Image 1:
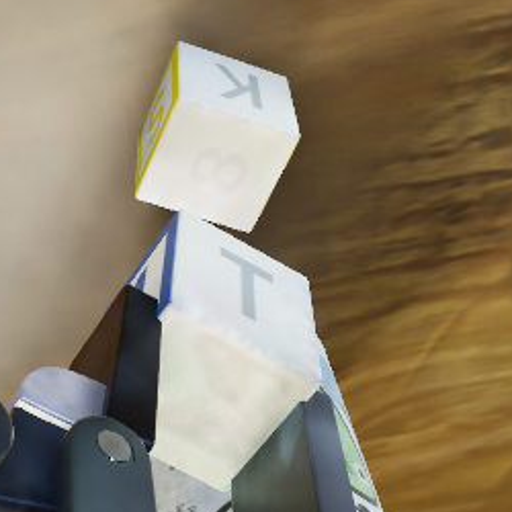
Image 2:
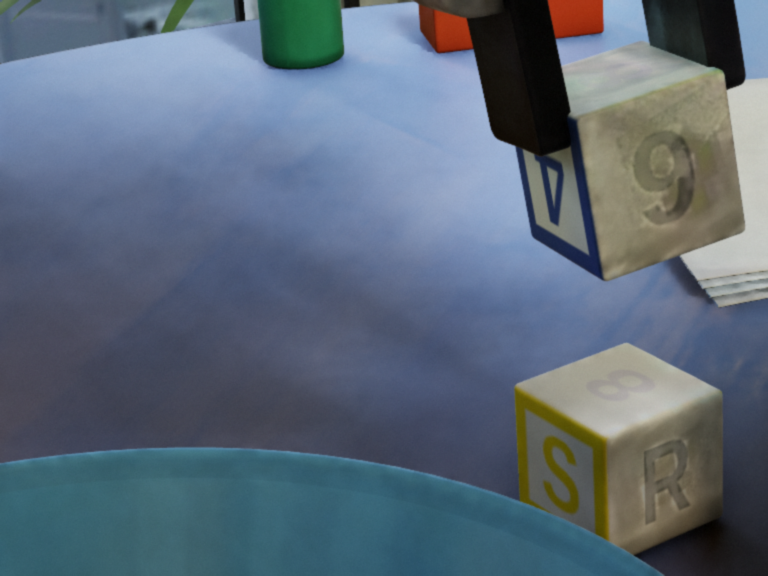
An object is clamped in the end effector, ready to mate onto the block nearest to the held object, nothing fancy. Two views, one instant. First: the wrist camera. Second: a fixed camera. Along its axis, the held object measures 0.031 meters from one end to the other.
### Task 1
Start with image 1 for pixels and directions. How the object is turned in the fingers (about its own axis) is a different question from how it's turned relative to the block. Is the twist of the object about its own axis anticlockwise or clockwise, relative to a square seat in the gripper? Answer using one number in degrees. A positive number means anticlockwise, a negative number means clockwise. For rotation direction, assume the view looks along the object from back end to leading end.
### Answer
0

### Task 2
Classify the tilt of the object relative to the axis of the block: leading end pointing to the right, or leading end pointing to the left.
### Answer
Right

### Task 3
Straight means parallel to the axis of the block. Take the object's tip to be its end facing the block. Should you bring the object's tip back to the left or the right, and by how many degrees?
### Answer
The left, 3°

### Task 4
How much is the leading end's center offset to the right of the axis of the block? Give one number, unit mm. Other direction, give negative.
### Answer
-4.4

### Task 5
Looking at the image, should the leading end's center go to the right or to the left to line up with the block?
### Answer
Right

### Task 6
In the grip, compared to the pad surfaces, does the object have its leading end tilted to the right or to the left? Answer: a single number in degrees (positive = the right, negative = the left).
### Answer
0

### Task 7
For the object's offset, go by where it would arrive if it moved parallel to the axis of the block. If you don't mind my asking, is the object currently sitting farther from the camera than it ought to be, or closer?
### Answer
farther

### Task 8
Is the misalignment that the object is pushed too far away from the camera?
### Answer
Yes

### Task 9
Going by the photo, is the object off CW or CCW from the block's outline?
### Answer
It's off 10° CW.

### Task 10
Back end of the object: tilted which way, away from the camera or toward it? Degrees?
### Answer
Toward the camera, 7°

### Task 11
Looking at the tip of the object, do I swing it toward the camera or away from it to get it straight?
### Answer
Toward
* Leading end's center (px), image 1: (204, 295)
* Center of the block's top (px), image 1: (216, 168)
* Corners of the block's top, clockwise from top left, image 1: (178, 95), (303, 136), (250, 235), (132, 200)
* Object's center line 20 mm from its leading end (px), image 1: (202, 360)
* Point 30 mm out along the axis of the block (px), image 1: (223, 252)
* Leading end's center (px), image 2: (637, 236)
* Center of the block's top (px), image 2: (617, 386)
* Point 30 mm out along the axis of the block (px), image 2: (613, 244)
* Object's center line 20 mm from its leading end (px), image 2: (620, 134)
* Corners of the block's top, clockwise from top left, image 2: (510, 383), (627, 339), (725, 389), (606, 438)
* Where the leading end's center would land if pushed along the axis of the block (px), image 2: (640, 402)
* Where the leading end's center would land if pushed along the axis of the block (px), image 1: (198, 195)

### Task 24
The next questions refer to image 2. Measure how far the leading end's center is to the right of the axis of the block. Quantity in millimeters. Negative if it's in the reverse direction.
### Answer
4.3

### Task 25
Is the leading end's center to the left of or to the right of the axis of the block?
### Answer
Right
